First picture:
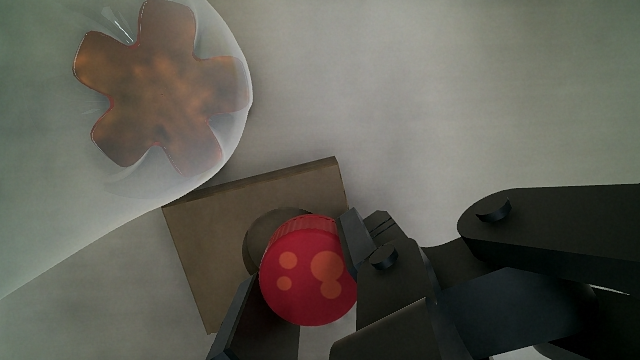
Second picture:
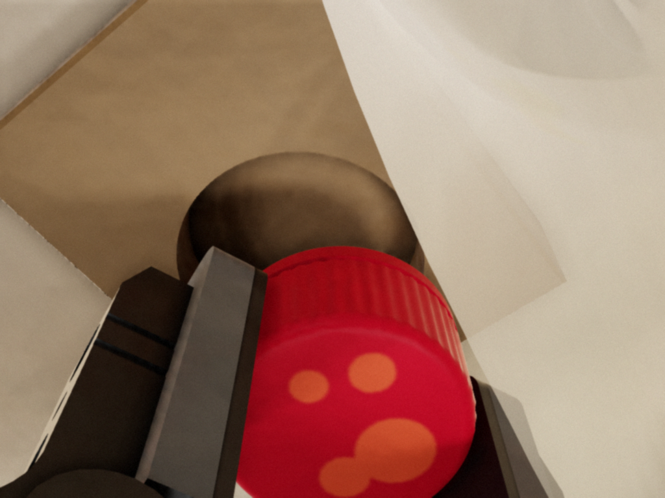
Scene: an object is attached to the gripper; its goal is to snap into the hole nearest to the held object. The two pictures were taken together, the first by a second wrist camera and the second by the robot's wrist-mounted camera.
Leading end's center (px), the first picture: (312, 258)
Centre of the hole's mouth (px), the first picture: (289, 252)
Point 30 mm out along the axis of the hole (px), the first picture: (281, 300)
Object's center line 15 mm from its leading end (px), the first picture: (309, 279)
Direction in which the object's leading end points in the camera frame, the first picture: [0.03, -0.16, 0.99]
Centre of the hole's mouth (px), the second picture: (300, 265)
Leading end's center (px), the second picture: (339, 350)
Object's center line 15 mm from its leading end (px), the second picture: (342, 428)
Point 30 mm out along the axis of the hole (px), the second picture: (286, 425)
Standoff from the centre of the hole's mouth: 10 mm
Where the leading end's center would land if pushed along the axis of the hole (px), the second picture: (339, 307)
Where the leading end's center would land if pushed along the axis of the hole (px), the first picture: (312, 246)
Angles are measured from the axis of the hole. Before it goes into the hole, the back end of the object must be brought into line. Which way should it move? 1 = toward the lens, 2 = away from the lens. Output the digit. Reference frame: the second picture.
2
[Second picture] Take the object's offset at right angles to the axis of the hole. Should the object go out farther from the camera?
No
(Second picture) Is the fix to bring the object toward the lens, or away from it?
Toward the lens, 6 mm.
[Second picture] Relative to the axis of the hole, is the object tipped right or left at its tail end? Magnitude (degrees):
Right, 1 degree
